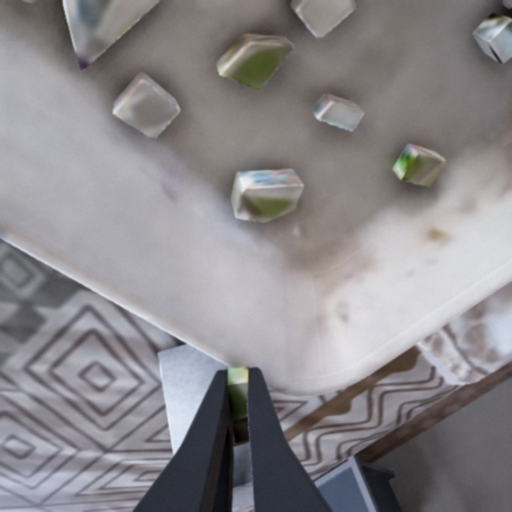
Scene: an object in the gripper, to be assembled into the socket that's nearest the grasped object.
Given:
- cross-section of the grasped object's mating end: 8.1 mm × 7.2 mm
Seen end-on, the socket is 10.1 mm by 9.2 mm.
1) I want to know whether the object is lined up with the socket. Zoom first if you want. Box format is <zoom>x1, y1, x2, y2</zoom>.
<zoom>180, 360, 300, 480</zoom>
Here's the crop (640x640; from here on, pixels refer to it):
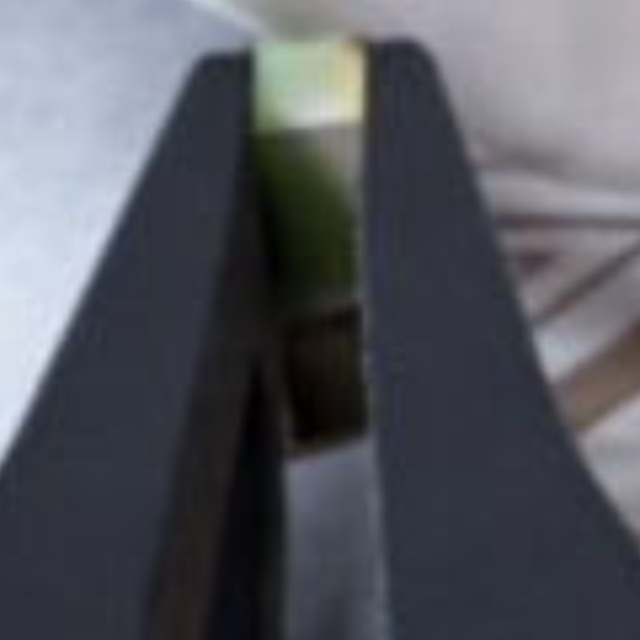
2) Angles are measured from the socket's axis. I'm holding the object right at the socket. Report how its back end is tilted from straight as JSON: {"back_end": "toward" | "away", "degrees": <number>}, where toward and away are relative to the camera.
{"back_end": "away", "degrees": 22}
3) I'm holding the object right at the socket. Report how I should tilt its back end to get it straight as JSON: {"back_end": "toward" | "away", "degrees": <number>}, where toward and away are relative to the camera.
{"back_end": "toward", "degrees": 22}
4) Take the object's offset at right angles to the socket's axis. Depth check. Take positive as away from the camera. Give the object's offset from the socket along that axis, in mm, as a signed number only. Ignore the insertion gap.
-2.8
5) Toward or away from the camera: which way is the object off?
Toward the camera
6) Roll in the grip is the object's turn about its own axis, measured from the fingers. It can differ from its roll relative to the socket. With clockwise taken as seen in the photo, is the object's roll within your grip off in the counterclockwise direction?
Yes
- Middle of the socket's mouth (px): (348, 343)
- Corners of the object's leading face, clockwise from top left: (265, 230), (378, 212), (395, 308), (276, 327)
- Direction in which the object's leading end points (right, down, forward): [0.10, 0.93, 0.36]
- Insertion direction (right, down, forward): [0.09, 0.73, 0.68]
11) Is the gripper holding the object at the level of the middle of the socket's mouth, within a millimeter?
No
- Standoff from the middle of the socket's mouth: 13.8 mm
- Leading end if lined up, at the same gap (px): (322, 222)
